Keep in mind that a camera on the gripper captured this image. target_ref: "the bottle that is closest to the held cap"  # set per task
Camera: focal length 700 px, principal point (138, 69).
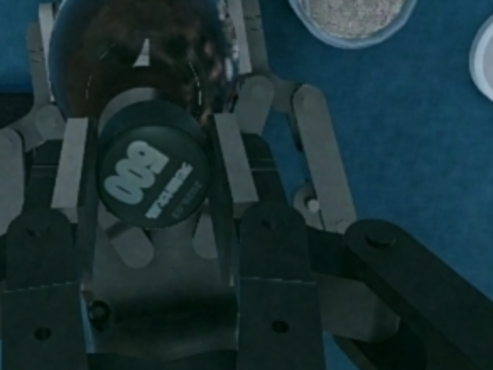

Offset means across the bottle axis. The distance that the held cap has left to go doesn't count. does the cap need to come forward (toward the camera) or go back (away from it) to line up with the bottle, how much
forward, 3.7 mm
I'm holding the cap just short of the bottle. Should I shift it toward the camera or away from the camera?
I should shift it toward the camera.
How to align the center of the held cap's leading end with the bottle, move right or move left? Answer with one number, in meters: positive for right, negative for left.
-0.0017
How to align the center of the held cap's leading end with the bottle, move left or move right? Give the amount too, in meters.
0.0017 m left
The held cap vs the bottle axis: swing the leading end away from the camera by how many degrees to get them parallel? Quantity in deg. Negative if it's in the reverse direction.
0
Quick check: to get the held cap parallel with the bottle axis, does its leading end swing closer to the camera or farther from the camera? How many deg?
0°
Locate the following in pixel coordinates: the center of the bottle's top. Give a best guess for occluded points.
(144, 130)
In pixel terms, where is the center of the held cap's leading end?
(151, 150)
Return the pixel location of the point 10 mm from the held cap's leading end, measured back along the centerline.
(152, 168)
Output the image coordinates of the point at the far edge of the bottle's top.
(145, 172)
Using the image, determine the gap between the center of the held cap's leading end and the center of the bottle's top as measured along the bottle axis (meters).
0.0043
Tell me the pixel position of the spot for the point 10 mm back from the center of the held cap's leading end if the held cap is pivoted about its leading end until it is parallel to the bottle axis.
(152, 168)
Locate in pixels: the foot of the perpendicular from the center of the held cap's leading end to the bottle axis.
(144, 137)
